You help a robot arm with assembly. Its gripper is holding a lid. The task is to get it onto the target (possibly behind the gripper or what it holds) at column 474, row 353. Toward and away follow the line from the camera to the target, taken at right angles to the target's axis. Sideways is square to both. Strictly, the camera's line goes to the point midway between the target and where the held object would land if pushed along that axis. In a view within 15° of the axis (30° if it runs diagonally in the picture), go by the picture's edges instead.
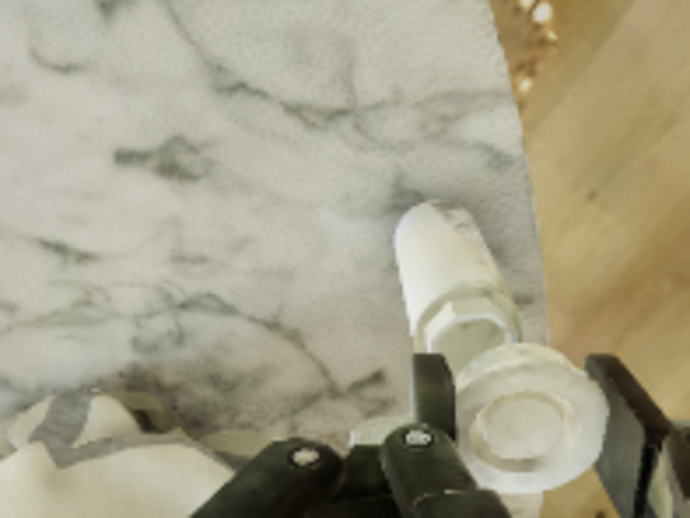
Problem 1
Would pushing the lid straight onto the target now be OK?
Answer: Not yet. Tilt the lid's back end 5 degrees right and 4 degrees closer to the camera, pivoting on its leading end. Shift the lid 5.6 mm left. Then slide it straight on.
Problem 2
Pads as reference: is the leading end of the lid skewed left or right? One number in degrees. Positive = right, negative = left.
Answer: 0
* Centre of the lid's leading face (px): (515, 396)
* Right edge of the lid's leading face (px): (579, 377)
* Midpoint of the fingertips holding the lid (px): (510, 390)
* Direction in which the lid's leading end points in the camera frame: [0.01, -0.54, 0.84]
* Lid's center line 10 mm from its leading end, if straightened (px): (525, 422)
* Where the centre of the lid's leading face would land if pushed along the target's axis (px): (496, 347)
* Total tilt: 7 degrees
